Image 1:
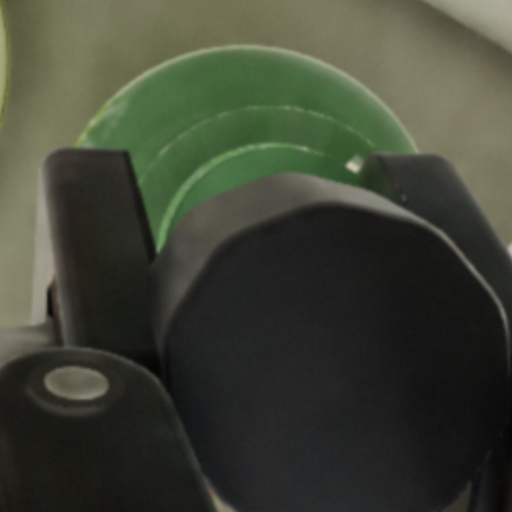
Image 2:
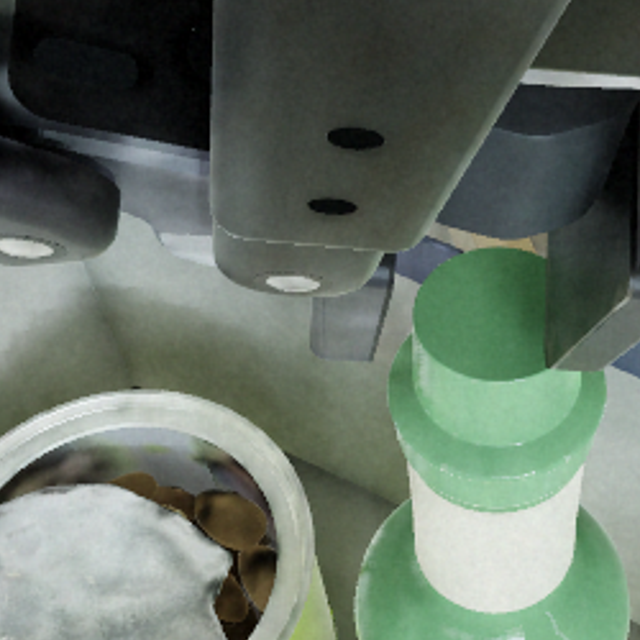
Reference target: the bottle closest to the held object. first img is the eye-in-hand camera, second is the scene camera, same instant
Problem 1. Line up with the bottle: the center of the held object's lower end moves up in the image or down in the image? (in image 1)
Up
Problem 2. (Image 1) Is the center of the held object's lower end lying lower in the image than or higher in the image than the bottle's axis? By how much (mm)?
3 mm lower
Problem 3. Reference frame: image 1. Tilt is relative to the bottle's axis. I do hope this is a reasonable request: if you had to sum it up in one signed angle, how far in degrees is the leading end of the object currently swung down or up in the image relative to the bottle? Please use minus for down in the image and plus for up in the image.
+8°
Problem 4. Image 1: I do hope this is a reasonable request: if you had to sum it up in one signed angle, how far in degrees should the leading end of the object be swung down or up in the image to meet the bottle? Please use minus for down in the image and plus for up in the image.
-8°
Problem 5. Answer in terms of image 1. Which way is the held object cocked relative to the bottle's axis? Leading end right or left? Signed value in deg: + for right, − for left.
-7
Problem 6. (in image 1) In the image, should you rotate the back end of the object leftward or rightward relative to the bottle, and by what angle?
Leftward, 7°
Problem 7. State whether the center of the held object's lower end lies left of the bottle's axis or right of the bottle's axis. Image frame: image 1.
Left
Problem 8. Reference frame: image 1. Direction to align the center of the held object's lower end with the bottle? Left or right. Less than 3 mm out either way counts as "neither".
neither
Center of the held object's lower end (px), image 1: [292, 329]
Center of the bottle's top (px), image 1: [280, 263]
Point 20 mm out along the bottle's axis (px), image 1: [294, 274]
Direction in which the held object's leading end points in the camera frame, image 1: [0.02, -0.10, 0.99]
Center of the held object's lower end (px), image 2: [495, 140]
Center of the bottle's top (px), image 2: [497, 311]
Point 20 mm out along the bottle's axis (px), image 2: [499, 192]
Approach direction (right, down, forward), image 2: [0.03, 0.55, 0.84]
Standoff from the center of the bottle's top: 31 mm
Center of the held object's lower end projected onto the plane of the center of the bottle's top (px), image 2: [493, 335]
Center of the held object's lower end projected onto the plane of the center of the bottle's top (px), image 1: [272, 303]
